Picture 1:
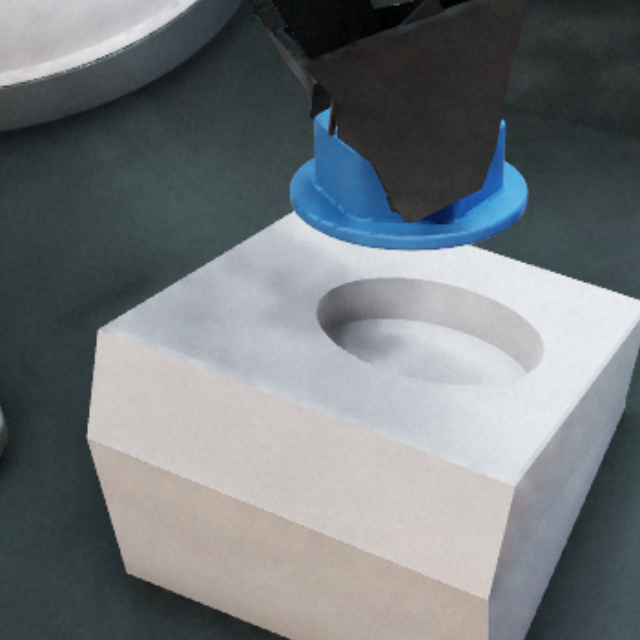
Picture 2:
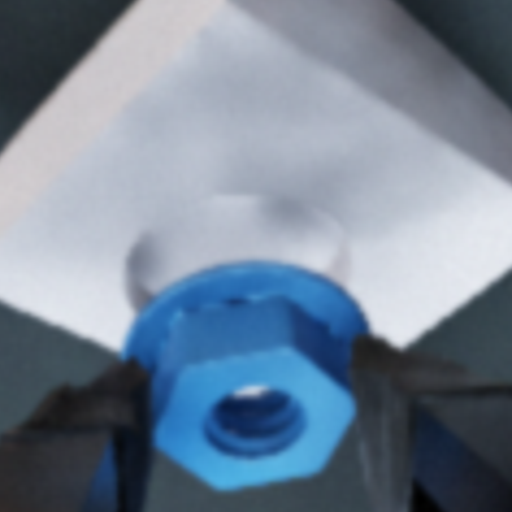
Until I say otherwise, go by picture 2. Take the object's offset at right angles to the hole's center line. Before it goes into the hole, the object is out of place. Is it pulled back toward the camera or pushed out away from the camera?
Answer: Pulled back
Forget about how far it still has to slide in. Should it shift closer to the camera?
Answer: No
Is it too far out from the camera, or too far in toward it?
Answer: Too far in toward the camera, 8 mm.
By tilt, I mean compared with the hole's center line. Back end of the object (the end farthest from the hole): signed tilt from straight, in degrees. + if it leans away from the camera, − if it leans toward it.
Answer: -10°
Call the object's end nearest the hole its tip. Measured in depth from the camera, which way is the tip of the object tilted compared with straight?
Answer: Away from the camera
